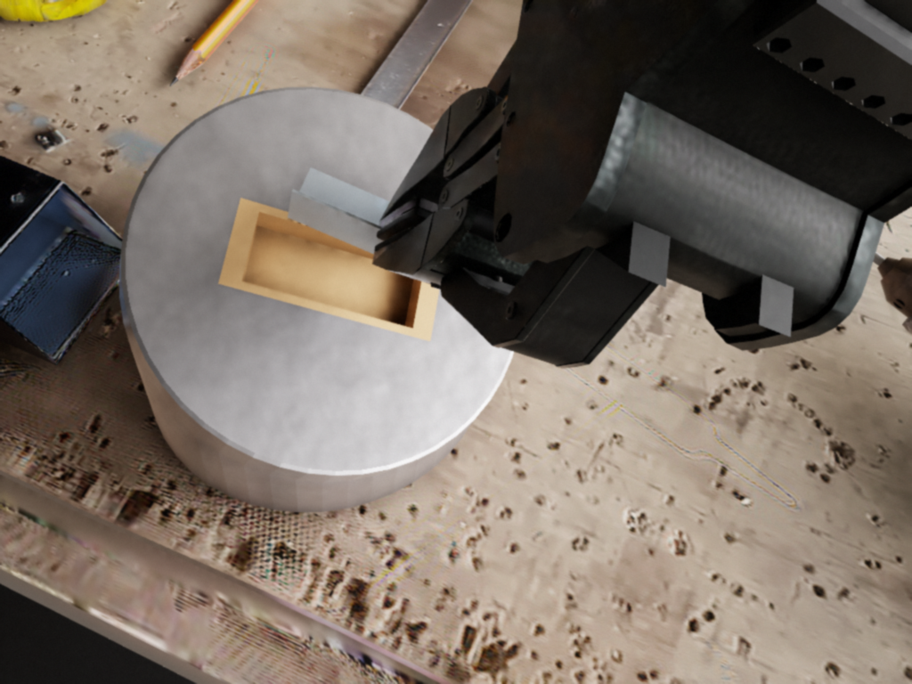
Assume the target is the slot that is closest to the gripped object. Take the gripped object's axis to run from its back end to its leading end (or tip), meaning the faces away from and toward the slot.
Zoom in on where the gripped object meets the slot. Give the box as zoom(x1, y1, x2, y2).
zoom(230, 90, 570, 430)
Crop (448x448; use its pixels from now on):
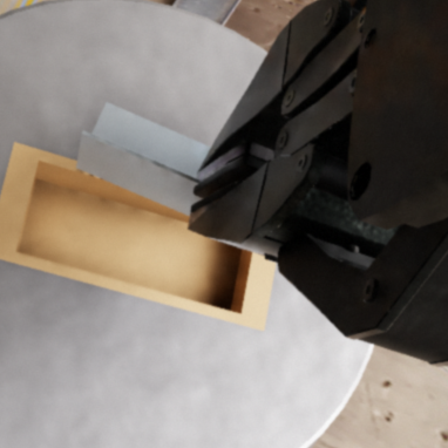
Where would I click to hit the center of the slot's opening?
(141, 238)
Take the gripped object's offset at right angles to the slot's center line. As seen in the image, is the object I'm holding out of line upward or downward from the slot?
upward
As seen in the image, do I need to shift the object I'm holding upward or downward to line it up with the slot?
downward
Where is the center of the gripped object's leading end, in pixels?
(191, 178)
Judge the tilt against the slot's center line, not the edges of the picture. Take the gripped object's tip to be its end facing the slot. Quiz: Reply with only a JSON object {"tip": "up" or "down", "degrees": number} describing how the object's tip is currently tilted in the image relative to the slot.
{"tip": "down", "degrees": 1.6}
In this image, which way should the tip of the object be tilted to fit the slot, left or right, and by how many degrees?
Left, 7.0 degrees
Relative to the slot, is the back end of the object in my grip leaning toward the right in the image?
No
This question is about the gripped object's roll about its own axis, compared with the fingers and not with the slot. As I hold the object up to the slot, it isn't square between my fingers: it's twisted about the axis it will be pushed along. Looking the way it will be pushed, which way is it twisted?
Clockwise
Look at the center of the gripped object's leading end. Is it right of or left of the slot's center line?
Right
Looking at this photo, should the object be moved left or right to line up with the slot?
It should be moved left.
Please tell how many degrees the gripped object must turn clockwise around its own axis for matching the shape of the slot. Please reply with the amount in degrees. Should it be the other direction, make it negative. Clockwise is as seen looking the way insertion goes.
-10.4
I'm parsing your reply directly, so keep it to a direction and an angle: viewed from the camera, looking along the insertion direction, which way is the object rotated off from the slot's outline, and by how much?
clockwise 10.4°
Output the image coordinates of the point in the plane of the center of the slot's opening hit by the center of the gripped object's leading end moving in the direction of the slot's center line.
(173, 202)
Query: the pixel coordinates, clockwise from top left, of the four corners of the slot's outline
(38, 160), (257, 225), (241, 313), (15, 251)
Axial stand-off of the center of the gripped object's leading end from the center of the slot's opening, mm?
15.4 mm
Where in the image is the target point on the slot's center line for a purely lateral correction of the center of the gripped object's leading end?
(158, 215)
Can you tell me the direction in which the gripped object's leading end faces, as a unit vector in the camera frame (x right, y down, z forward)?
[-0.24, 0.29, 0.93]
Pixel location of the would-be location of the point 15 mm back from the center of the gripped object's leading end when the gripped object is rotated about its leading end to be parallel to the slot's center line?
(211, 152)
